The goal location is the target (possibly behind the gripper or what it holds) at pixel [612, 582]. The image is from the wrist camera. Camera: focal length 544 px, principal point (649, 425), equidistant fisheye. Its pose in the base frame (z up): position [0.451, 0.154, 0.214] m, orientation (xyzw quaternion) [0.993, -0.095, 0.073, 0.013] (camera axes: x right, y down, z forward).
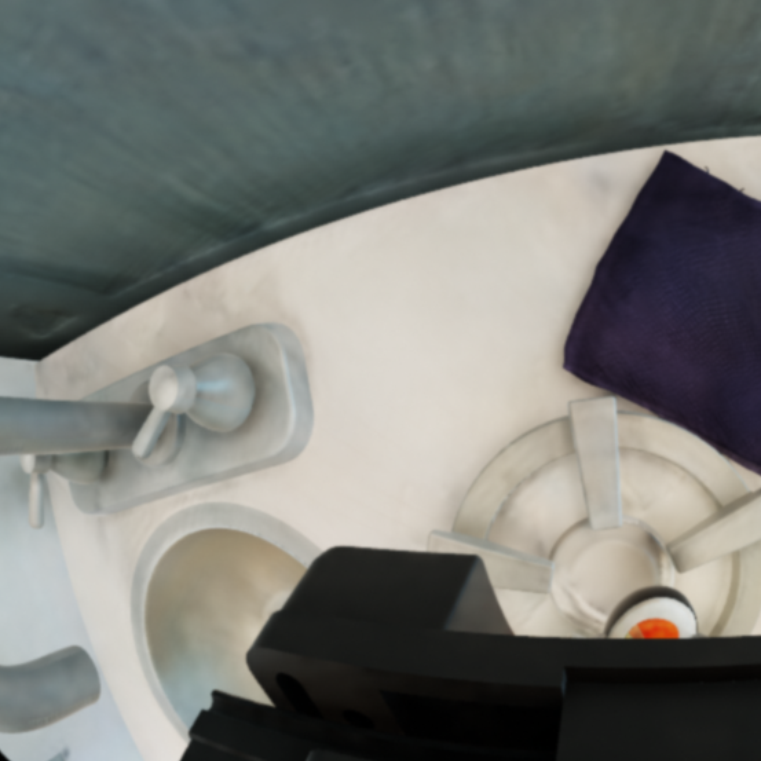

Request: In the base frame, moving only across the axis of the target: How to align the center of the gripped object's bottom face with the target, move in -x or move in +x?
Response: -x

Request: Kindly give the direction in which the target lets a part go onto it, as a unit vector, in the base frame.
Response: [0.00, 0.00, -1.00]

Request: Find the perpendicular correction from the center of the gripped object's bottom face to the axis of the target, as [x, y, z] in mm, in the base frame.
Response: [-7.3, 10.6, 0.0]

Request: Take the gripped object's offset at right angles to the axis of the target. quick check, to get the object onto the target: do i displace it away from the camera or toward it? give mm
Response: toward the camera, 11.3 mm

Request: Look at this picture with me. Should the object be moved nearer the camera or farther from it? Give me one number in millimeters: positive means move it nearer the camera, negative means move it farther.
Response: +11.3 mm

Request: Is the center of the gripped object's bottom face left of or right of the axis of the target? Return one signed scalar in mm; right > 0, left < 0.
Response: 6.1

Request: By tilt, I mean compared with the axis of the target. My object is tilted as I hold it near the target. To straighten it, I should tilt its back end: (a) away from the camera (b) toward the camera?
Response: a

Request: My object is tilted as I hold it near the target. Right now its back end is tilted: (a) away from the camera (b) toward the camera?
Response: b
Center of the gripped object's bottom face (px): (647, 631)
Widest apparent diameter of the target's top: 92 px
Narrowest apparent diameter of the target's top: 87 px
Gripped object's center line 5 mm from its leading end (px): (648, 634)
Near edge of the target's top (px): (598, 540)
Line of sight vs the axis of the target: 18 deg
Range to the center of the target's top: 21.1 cm
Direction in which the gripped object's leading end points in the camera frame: [-0.09, 0.16, 0.98]
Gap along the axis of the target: 29.1 mm
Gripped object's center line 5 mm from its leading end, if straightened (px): (649, 637)
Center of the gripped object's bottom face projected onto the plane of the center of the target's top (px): (636, 603)
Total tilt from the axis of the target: 10 deg
